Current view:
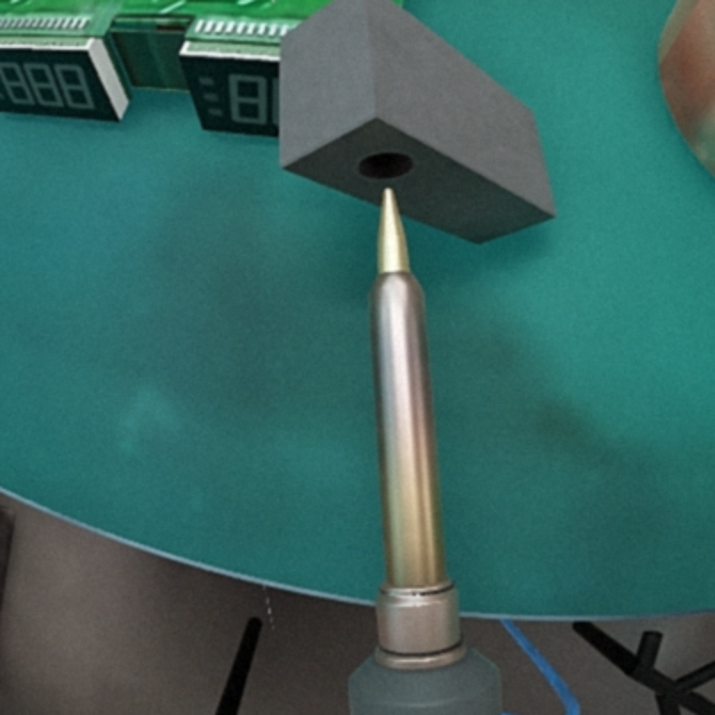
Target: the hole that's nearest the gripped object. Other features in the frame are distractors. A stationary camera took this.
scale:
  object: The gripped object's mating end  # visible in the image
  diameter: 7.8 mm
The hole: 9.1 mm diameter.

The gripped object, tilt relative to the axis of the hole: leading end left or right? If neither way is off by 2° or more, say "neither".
neither
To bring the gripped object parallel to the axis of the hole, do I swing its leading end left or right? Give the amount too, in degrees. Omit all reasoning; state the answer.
1° left
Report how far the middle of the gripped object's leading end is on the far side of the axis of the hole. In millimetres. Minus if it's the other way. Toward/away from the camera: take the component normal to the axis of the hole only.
-5
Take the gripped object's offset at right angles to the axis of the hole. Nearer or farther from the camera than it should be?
nearer
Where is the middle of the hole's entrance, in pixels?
(385, 166)
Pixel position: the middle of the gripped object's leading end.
(387, 188)
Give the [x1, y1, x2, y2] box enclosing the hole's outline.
[357, 152, 413, 178]
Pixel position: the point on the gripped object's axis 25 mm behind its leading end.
(400, 354)
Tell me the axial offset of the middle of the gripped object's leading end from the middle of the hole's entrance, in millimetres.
6
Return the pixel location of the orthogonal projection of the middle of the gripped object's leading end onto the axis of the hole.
(389, 201)
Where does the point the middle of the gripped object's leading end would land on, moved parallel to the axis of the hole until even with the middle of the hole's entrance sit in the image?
(384, 151)
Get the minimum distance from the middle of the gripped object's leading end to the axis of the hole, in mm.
5
